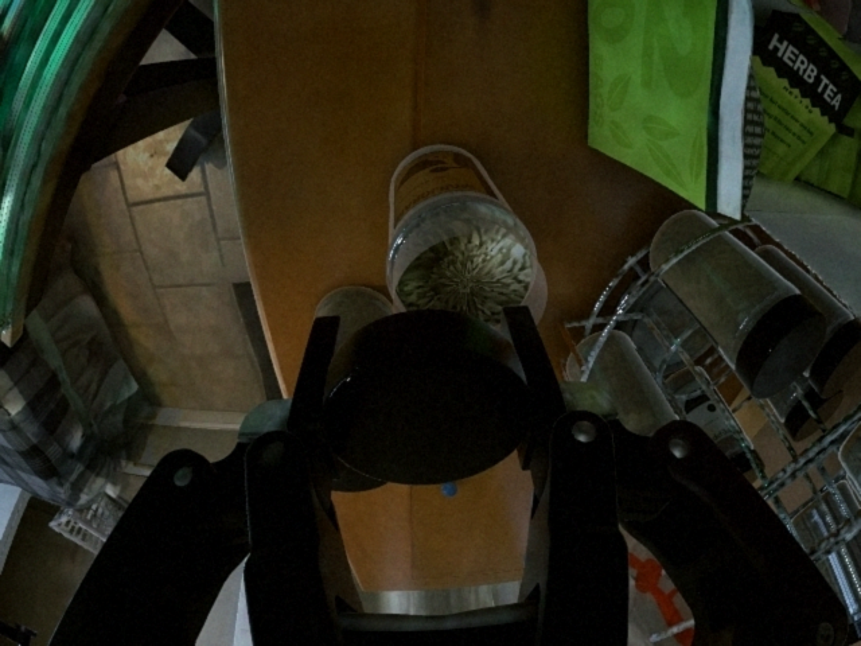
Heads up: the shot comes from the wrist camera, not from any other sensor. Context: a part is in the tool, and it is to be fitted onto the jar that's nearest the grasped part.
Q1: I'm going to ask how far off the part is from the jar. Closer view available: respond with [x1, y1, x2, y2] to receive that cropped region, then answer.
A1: [220, 100, 620, 500]
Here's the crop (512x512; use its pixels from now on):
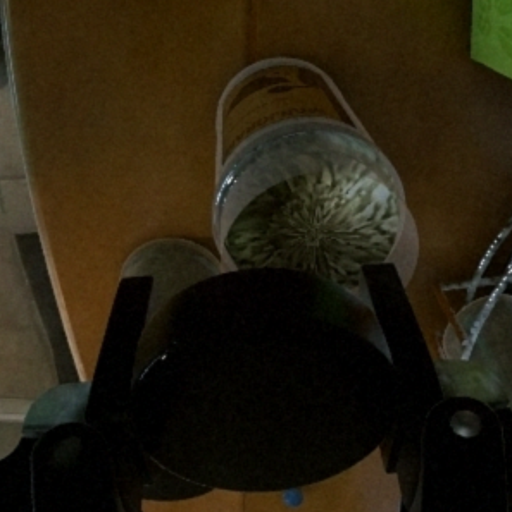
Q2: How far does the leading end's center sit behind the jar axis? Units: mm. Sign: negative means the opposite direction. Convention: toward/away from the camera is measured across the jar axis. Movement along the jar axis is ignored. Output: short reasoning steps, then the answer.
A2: Leading end at (261, 370), jar at (314, 233)
Gap along the axis ≈ 30.0 mm
Pushed straight on, it lands at (253, 270)
Its miss has a component of 26.0 px away from the viewer
Scale that way ≈ 3.77 px/mm
Offset = 26.0 / 3.77 = 6.9 mm
=> 6.9
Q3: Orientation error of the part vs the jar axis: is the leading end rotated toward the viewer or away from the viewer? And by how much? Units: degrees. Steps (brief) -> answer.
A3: If it were straight, the part would be seen about 47° from end-on
It's seen about 46° from end-on
Its tail end leans 47 - 46 = 1° toward the viewer, so its leading end points away from the viewer
=> 1° away
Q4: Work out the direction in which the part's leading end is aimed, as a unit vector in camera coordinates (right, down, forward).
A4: [-0.07, -0.59, 0.80]
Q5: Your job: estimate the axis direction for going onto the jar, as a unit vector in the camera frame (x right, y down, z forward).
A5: [-0.07, -0.61, 0.79]
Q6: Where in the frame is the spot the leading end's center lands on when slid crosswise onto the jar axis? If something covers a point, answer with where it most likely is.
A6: (339, 328)
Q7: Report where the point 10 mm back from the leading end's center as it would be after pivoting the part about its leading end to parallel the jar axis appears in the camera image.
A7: (265, 414)
